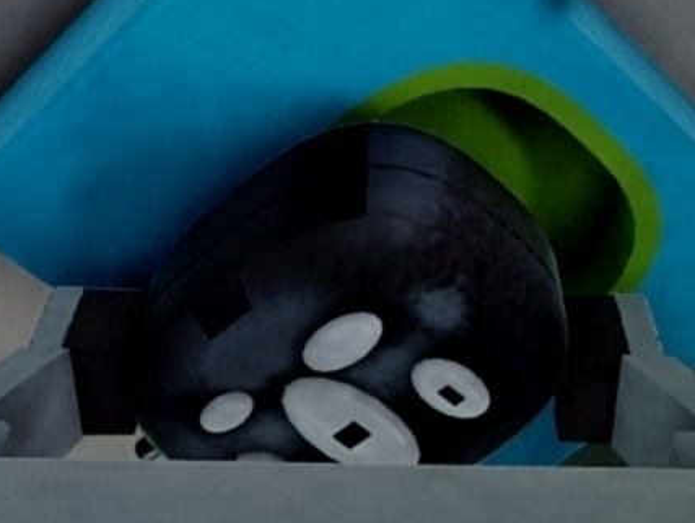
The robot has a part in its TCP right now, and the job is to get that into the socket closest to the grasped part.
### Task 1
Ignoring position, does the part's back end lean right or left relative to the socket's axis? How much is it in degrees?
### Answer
left, 4.1°
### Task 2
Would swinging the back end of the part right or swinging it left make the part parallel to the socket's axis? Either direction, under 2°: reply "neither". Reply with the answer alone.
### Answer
right
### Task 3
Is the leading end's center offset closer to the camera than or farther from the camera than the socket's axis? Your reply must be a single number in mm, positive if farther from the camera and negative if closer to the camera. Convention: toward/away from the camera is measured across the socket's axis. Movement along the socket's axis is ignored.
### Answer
-1.9
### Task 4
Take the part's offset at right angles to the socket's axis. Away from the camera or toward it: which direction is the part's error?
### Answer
Toward the camera.
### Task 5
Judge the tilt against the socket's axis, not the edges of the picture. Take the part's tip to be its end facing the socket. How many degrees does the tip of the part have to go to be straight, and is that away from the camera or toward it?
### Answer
2.2°, away from the camera
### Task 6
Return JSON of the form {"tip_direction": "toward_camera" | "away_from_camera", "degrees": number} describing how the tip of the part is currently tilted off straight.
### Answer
{"tip_direction": "toward_camera", "degrees": 2.2}
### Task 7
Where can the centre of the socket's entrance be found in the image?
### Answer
x=429, y=267
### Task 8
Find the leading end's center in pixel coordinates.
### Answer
x=348, y=283
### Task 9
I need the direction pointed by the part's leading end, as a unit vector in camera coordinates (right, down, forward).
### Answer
[0.02, -0.52, 0.85]
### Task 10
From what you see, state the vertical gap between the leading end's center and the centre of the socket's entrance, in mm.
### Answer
4.4 mm
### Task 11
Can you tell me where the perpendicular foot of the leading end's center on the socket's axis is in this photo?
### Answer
x=431, y=283
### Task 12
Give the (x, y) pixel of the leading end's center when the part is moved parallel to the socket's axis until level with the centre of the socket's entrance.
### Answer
x=347, y=267
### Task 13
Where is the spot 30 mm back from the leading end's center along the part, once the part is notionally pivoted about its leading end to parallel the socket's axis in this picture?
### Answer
x=356, y=412
